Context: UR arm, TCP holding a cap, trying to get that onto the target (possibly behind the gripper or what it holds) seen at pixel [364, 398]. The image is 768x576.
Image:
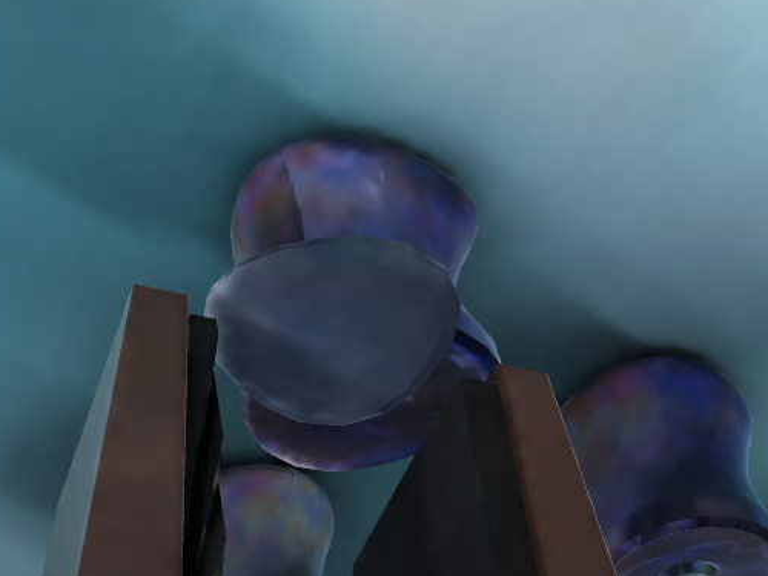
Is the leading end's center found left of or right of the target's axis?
Left

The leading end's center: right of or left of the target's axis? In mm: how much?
Left, 2.1 mm

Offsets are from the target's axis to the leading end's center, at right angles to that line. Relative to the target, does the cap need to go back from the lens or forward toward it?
Back from the lens, 12.7 mm.

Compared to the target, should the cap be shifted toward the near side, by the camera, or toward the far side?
Toward the far side, 12.7 mm.

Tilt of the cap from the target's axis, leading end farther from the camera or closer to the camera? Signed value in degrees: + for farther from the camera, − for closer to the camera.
+7

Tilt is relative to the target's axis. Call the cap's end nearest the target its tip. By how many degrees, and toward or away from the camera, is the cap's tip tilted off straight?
7 degrees, away from the camera.
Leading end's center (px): (331, 325)
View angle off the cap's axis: 43°
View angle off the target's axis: 53°
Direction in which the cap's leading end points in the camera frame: [-0.03, -0.63, 0.78]
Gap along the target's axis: 2.0 mm
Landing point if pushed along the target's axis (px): (329, 305)
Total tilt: 7°
